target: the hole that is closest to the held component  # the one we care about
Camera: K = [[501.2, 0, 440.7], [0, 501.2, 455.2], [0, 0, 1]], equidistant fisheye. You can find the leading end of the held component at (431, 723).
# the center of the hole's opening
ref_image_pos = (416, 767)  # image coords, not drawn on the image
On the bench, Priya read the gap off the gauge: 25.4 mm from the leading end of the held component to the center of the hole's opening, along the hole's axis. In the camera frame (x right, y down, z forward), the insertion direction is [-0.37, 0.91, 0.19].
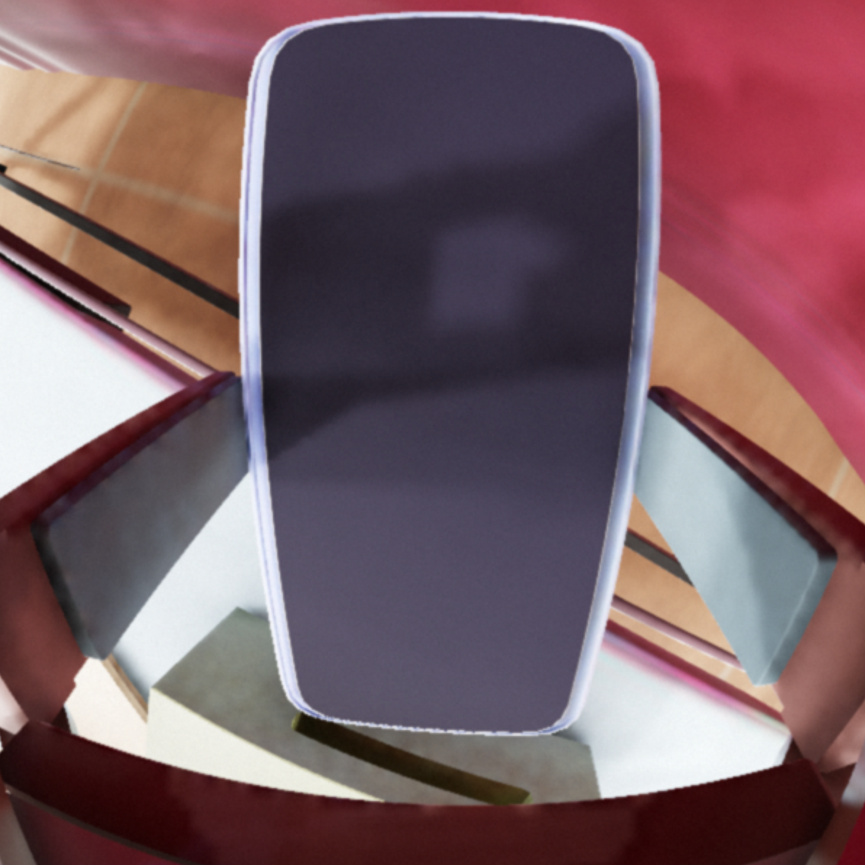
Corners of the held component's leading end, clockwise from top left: (315, 699), (551, 715), (555, 738), (307, 720)
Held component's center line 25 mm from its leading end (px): (433, 655)
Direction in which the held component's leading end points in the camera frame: [-0.03, 0.95, 0.31]
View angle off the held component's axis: 41°
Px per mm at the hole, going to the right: 3.3
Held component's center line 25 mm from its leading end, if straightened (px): (468, 654)
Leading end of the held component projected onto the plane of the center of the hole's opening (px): (399, 778)
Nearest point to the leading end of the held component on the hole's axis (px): (447, 712)
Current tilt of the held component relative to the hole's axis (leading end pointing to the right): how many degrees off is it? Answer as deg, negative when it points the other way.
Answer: 17
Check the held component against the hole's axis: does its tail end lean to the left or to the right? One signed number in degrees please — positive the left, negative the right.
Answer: 17
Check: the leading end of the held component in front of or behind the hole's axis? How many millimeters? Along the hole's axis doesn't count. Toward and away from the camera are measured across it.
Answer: 7.6 mm in front
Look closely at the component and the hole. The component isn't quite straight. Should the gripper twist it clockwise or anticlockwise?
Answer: clockwise
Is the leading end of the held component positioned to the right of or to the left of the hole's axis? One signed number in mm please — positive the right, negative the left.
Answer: -2.6
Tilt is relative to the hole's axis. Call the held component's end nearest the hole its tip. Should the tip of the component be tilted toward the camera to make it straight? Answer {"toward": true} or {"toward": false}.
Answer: {"toward": true}
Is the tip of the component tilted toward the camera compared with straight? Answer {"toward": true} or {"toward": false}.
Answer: {"toward": false}
